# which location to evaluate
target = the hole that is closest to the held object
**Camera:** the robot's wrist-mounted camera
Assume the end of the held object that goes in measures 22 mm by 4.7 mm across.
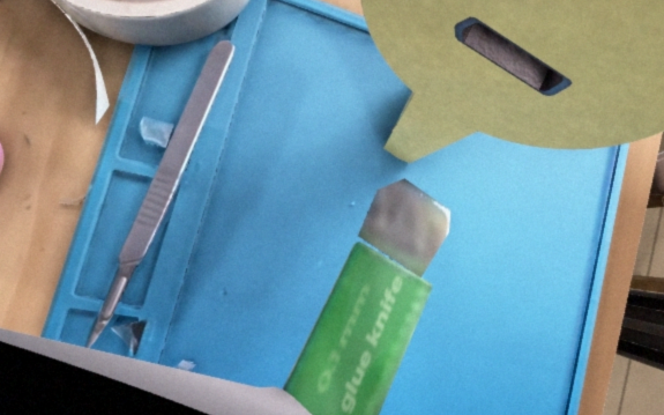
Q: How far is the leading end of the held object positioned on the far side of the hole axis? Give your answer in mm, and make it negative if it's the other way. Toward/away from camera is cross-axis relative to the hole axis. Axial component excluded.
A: 10
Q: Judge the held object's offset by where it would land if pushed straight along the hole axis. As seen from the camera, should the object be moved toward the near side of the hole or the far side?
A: near
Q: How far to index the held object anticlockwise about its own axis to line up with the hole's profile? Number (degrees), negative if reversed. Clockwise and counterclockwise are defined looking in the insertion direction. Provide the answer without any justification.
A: -0.5
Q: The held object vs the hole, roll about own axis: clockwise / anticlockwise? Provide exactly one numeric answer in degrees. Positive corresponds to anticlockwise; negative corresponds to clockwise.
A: 0.5
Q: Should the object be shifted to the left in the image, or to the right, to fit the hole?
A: It should be shifted to the right.
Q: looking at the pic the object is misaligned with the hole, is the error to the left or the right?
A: to the left
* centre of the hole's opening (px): [510, 58]
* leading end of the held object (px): [426, 190]
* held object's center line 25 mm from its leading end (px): [381, 284]
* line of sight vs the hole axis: 53.0°
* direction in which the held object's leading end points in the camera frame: [0.44, -0.89, 0.14]
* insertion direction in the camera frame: [0.45, -0.89, 0.12]
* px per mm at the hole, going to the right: 4.5
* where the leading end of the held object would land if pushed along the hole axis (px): [482, 75]
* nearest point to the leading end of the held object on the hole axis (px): [448, 186]
